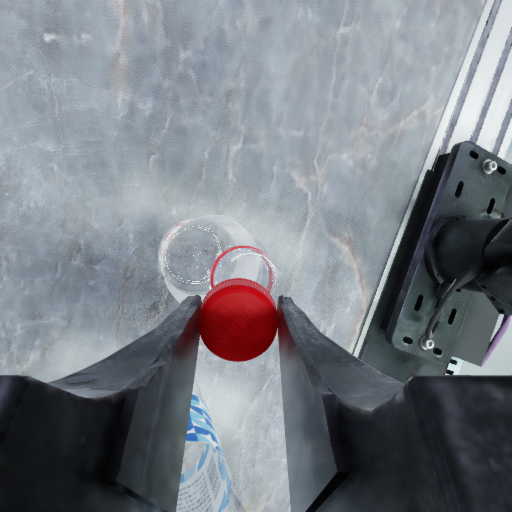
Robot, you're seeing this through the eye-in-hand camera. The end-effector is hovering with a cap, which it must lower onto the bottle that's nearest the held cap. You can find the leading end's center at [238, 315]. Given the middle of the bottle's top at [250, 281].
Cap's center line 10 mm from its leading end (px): [238, 324]
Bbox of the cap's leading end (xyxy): [199, 277, 276, 352]
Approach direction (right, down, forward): [-0.28, -0.07, 0.96]
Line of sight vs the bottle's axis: 17.1°
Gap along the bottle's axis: 11 mm
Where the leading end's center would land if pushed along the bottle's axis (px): [231, 309]
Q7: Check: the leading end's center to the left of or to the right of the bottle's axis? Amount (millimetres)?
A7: Left, 8 mm
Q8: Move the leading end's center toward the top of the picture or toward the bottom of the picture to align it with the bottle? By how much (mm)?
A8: Up, 11 mm
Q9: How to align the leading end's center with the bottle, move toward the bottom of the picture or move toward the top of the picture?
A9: Up
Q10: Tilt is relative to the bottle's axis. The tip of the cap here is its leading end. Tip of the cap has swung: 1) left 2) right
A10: 2
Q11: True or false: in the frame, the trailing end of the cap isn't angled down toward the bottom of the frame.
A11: False
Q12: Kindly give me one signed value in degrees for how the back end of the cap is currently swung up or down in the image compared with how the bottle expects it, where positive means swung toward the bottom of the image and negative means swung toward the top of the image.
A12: +4.5°
